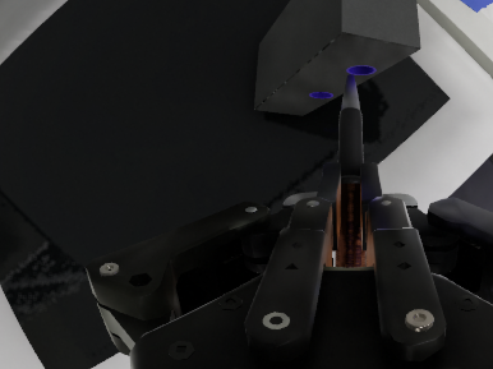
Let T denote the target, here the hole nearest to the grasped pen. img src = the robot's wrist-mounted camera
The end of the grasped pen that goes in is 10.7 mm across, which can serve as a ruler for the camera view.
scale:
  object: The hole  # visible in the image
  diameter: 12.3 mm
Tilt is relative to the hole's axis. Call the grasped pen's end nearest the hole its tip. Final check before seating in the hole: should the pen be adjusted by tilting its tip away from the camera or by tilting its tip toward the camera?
It should be adjusted by tilting its tip 11° toward the camera.

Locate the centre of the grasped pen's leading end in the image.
[350, 76]

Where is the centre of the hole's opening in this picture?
[361, 70]

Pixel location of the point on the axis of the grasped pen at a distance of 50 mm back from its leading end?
[350, 176]

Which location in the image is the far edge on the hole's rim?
[361, 74]

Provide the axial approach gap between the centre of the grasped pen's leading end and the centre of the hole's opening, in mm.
2.3 mm

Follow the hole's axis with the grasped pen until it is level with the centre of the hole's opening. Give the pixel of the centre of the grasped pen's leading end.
[350, 71]
